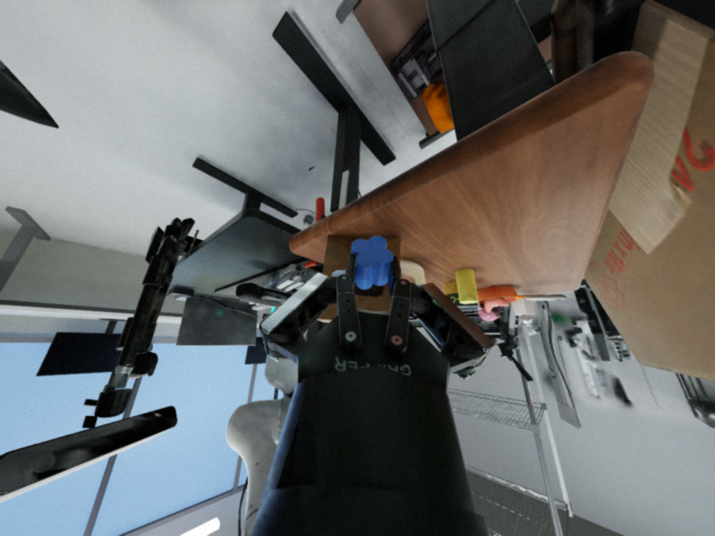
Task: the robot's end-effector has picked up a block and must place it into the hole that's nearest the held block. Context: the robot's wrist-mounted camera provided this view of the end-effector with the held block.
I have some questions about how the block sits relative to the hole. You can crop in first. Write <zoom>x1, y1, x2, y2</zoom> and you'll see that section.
<zoom>310, 230, 410, 330</zoom>
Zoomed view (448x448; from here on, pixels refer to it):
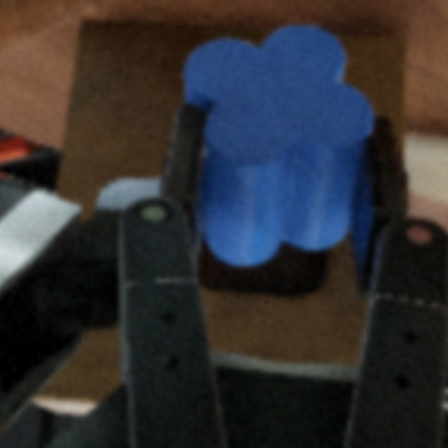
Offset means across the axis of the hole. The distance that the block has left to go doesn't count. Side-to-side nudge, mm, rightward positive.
-1.8 mm
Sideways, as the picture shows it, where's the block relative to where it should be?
Too far right
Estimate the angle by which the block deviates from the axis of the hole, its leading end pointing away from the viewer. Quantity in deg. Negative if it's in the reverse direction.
-17
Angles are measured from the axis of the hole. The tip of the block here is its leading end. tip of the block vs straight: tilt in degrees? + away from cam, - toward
-17°
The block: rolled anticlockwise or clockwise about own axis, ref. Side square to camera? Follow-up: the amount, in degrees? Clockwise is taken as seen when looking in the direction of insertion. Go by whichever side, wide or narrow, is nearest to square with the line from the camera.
anticlockwise, 22°
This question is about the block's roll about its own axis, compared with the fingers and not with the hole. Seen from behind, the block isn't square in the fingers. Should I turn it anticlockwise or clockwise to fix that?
clockwise
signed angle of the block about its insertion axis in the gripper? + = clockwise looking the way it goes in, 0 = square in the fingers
-20°
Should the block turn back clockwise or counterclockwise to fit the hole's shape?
clockwise
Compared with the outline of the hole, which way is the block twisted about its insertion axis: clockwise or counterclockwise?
It's twisted counterclockwise.
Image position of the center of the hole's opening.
[258, 218]
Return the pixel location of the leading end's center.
[267, 197]
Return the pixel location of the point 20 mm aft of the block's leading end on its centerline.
[272, 147]
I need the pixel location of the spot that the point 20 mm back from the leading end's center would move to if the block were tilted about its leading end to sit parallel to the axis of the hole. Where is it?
[270, 170]
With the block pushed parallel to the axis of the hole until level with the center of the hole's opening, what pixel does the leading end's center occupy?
[265, 219]
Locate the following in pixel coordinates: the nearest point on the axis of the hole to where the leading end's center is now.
[259, 196]
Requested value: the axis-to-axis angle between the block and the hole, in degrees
17°
